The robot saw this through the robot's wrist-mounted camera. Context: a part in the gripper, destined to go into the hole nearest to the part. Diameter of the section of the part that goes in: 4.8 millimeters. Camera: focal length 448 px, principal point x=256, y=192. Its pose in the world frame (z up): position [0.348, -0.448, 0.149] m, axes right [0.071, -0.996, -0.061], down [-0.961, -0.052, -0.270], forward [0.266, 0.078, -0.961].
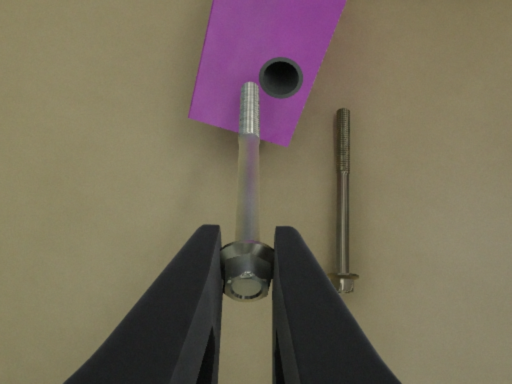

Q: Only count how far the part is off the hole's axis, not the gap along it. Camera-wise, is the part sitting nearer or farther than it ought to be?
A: farther

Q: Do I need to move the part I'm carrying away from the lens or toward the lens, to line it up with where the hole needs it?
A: I need to move it toward the lens.

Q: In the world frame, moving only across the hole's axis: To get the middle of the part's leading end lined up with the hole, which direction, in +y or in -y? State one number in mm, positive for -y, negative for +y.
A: 8
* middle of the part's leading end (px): x=250, y=89
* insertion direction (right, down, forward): [0.09, -0.63, 0.77]
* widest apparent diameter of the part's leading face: 19 px
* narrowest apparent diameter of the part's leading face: 17 px
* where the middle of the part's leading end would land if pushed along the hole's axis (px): x=251, y=84
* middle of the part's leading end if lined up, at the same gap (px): x=280, y=83

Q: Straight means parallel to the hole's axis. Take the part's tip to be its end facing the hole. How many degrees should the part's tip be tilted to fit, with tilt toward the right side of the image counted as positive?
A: 5.5°

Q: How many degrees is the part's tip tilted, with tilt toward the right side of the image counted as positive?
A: -5.5°
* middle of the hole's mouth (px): x=280, y=78
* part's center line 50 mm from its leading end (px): x=247, y=224

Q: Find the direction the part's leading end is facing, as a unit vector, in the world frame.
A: [0.83, 0.09, -0.56]
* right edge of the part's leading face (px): x=259, y=90
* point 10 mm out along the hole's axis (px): x=278, y=96
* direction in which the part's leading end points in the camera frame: [0.00, -0.65, 0.76]
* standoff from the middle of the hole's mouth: 3 mm

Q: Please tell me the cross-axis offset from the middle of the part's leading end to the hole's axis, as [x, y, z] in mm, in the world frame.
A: [1.1, -7.8, 1.6]
